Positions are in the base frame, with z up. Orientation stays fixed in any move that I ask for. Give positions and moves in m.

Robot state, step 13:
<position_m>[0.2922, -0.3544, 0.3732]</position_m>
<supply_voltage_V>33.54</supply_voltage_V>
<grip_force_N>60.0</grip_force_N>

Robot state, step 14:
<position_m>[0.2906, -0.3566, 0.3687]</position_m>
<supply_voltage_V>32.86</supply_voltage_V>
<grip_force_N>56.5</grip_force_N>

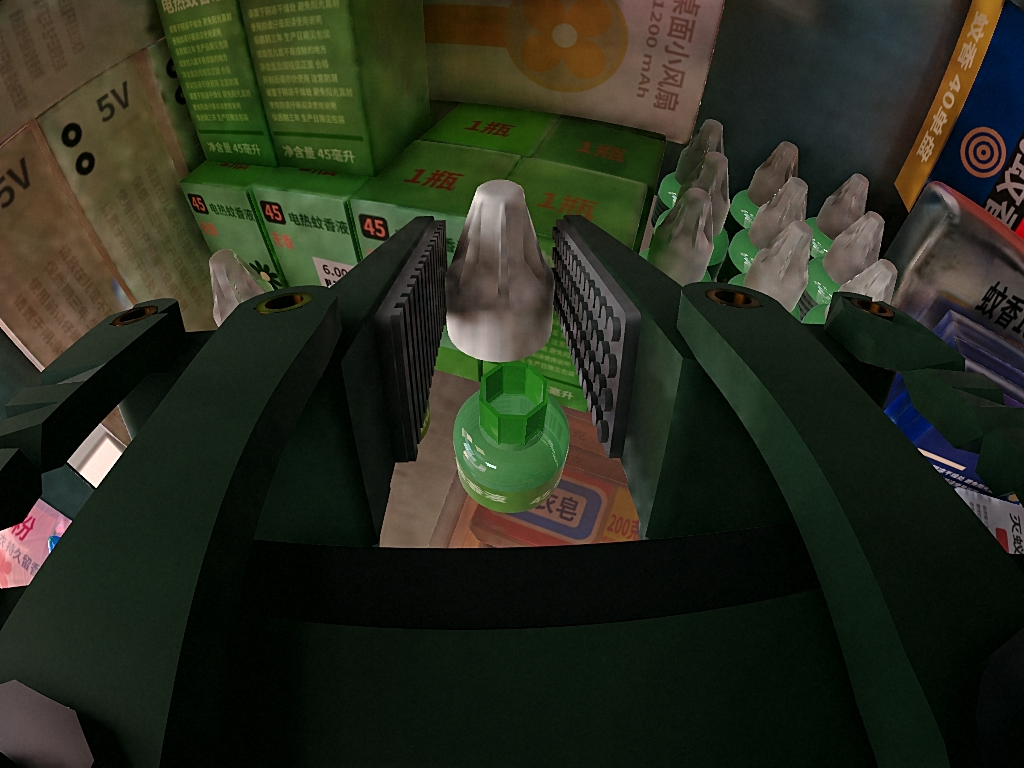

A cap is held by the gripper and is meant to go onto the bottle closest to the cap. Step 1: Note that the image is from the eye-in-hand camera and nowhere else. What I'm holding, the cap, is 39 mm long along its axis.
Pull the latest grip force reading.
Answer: 56.5 N
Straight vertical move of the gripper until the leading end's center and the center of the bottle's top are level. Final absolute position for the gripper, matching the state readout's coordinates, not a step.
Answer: [0.2906, -0.3566, 0.3429]
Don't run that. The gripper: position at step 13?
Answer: [0.2922, -0.3544, 0.3732]
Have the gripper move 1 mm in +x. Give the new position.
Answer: [0.2916, -0.3566, 0.3687]
